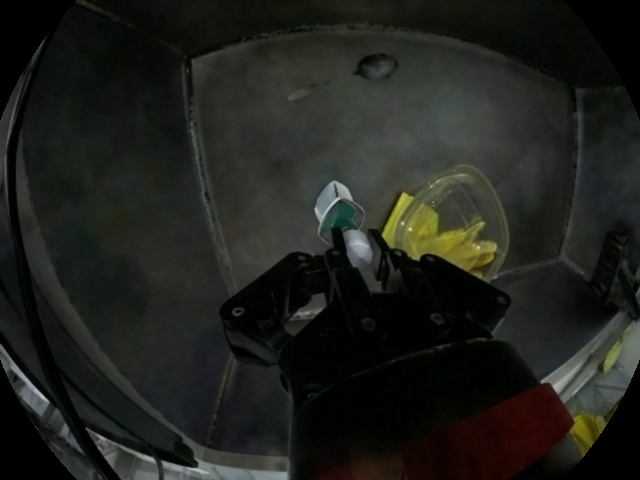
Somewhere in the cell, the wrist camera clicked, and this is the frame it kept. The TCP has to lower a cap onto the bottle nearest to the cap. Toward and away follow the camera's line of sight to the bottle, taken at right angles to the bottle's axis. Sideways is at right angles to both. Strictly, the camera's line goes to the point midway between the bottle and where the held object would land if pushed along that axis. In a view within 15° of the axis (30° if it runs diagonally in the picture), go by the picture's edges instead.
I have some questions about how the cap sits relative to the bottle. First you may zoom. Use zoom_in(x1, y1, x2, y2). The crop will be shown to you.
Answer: zoom_in(310, 190, 410, 290)
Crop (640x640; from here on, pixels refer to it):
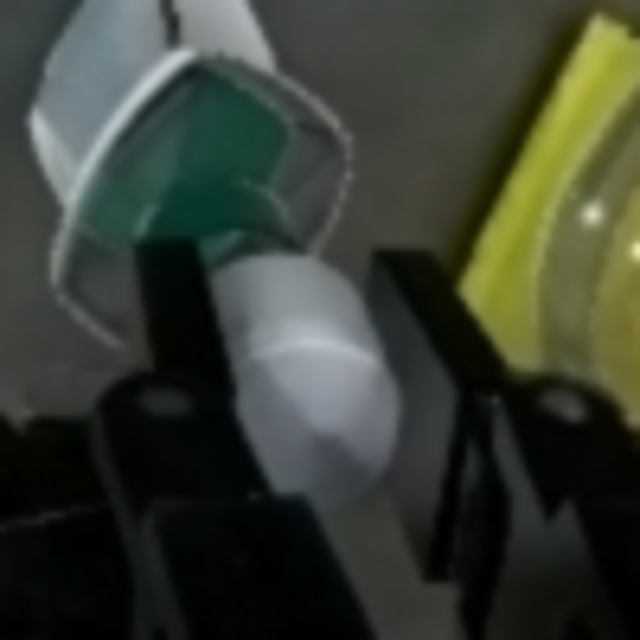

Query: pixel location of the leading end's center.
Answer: (270, 341)

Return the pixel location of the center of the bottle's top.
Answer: (237, 304)

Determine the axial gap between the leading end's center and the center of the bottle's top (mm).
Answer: 7.0 mm

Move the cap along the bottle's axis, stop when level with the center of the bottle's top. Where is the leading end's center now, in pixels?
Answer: (259, 317)

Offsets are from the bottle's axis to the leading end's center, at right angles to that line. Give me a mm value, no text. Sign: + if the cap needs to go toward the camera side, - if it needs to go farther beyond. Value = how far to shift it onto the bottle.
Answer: 2.7

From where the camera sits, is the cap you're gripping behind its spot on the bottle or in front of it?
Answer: Behind

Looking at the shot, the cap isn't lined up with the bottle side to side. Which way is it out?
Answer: Right

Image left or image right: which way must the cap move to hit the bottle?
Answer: Image left
